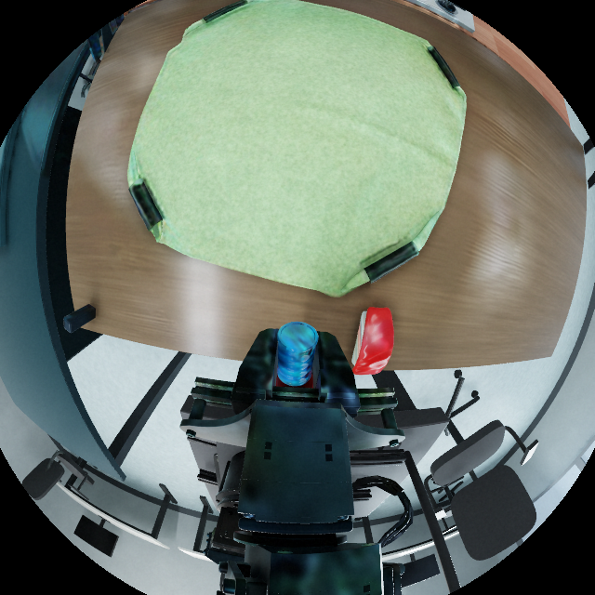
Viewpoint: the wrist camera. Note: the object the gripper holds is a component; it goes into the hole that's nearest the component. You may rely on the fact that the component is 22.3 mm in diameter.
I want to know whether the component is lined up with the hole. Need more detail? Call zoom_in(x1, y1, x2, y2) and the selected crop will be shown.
zoom_in(260, 290, 370, 400)
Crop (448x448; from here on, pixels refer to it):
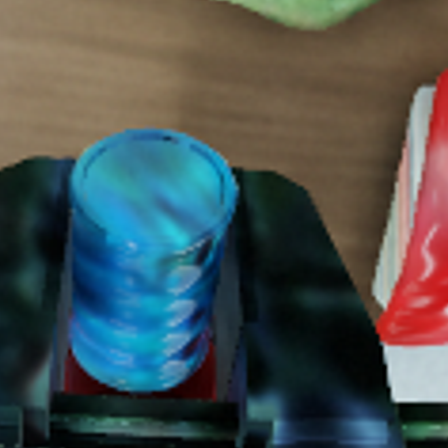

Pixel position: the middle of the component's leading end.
[139, 335]

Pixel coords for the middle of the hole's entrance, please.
[147, 376]

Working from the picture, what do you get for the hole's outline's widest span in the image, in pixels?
161 px

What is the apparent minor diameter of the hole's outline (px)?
130 px

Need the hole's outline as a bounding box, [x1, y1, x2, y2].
[66, 313, 227, 444]

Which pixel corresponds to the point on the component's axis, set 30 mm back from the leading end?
[151, 208]

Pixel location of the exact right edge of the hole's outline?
[227, 383]

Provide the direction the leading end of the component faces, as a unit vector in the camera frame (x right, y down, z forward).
[-0.06, 0.81, 0.59]

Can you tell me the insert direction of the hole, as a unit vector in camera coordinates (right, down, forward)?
[-0.07, 0.82, 0.57]

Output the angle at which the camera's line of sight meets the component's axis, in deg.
35°

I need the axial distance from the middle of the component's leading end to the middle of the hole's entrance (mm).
1.4 mm

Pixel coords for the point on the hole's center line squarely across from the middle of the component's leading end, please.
[147, 371]

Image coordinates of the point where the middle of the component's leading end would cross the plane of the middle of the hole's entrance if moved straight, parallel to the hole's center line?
[139, 340]

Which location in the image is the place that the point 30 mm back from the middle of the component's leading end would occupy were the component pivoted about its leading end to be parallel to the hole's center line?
[153, 205]

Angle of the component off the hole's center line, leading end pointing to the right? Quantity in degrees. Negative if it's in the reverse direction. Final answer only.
0

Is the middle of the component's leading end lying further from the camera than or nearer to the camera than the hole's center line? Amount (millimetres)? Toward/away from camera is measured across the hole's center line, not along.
further, 6.8 mm

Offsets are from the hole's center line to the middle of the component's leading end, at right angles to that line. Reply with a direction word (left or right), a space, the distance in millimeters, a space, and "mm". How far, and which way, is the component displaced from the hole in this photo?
left 1.9 mm

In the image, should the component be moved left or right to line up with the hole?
Right

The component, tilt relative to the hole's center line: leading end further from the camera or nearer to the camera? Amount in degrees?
further, 1°
